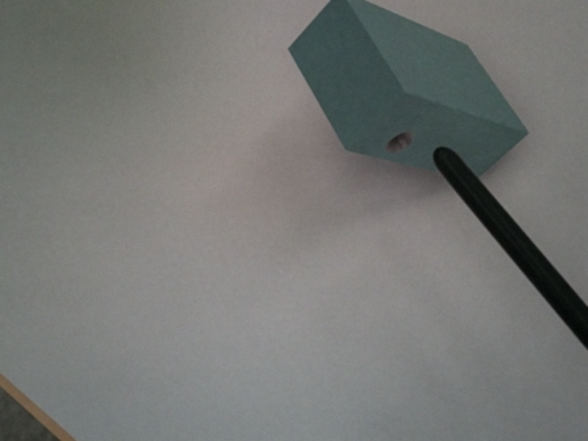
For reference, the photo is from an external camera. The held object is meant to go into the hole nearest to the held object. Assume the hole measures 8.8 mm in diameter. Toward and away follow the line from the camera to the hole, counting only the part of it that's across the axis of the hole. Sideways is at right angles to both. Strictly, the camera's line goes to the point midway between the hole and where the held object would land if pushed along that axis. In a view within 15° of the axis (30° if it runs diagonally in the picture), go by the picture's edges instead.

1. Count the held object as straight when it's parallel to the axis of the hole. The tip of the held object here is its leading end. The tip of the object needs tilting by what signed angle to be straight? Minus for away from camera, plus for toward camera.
+2°
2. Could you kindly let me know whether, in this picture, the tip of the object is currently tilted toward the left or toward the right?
The tip is tilted toward the left.
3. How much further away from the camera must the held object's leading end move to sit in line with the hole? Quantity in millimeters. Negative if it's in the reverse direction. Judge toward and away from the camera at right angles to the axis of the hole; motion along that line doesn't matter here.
5.1
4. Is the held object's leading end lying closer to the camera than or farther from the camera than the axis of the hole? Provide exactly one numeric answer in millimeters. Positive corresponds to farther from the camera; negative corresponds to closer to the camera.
-5.1
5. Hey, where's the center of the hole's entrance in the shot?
x=399, y=142
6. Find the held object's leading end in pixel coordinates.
x=436, y=149
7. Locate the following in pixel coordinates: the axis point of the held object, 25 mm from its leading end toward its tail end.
x=486, y=209
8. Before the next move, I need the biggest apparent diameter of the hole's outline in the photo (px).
29
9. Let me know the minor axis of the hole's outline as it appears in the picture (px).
14
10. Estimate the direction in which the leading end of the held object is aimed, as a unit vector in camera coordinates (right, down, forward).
[-0.49, -0.71, 0.51]
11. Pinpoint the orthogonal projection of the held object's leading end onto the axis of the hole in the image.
x=417, y=170
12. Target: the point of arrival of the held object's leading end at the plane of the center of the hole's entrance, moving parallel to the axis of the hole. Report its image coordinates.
x=418, y=120
